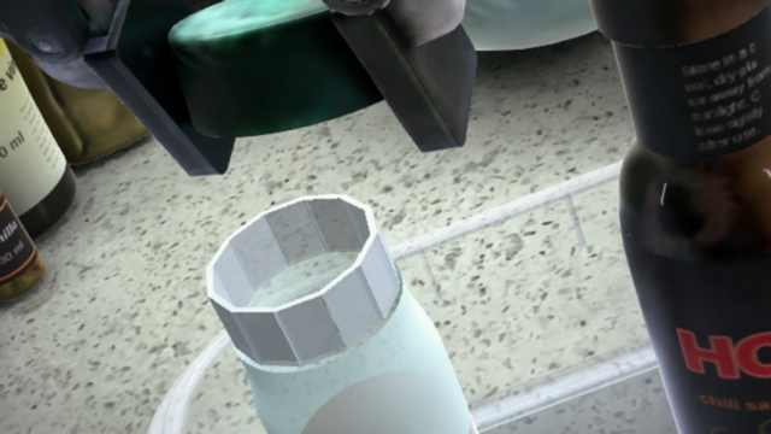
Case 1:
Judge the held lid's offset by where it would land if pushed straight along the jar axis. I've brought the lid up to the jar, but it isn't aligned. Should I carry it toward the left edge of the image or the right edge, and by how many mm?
The left edge, 15.1 mm
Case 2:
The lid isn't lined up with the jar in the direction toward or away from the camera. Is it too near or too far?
Too near
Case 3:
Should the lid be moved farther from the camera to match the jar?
Yes
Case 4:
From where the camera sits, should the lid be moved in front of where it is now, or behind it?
behind
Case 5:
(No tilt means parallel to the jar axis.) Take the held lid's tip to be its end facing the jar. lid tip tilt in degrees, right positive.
-8
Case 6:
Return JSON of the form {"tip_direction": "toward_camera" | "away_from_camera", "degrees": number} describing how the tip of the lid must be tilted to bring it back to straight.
{"tip_direction": "away_from_camera", "degrees": 13}
